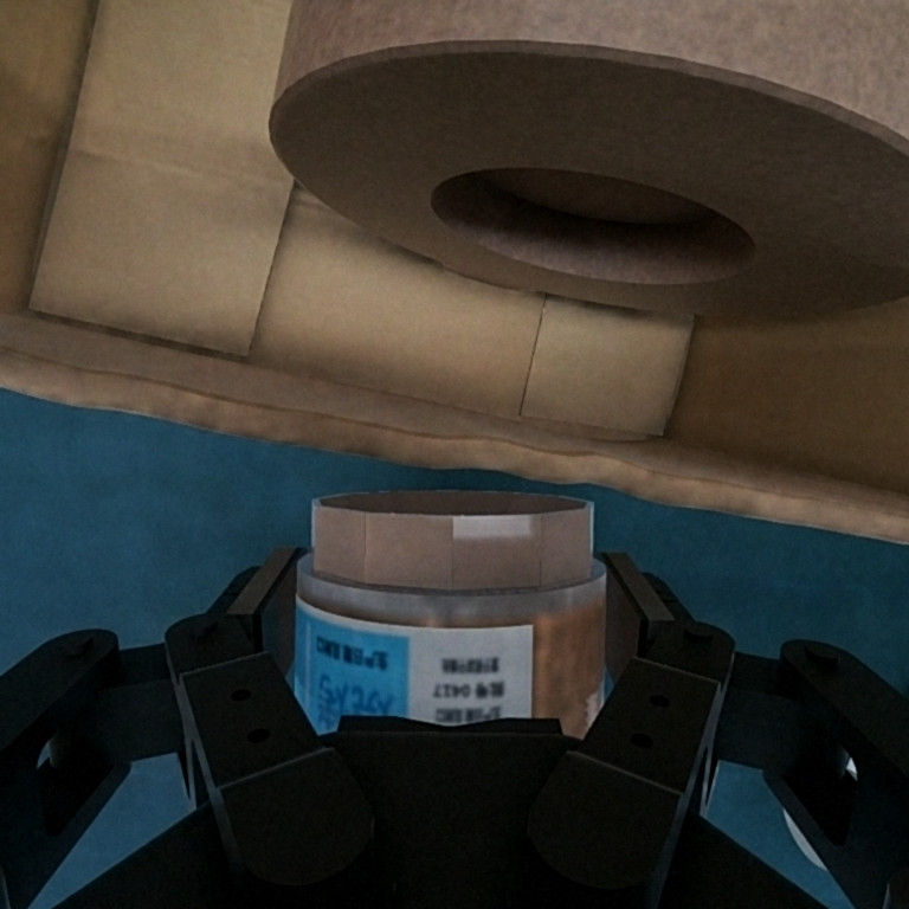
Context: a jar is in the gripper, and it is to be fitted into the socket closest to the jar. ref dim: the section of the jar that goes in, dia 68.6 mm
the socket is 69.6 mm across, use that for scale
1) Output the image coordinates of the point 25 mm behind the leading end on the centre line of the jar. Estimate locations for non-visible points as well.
(451, 608)
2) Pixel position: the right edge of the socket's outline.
(744, 270)
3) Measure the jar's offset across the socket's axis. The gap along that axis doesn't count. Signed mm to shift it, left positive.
-15.5 mm
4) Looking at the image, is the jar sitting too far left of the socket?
Yes
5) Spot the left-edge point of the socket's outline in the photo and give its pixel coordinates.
(431, 206)
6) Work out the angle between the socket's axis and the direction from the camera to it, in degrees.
73.6
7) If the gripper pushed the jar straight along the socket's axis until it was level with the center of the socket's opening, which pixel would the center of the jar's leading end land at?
(516, 221)
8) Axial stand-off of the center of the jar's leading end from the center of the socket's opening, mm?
63.1 mm
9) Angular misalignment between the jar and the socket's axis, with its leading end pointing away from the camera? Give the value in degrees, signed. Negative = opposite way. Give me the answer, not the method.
+3.4
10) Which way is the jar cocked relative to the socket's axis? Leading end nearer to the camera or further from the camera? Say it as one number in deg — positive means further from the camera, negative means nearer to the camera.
+3.4
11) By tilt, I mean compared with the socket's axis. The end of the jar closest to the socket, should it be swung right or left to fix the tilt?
It should be swung right.
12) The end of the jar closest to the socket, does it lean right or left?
It leans left.
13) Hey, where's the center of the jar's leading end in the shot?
(453, 499)
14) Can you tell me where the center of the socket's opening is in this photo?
(585, 237)
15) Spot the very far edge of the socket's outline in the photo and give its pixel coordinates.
(569, 273)
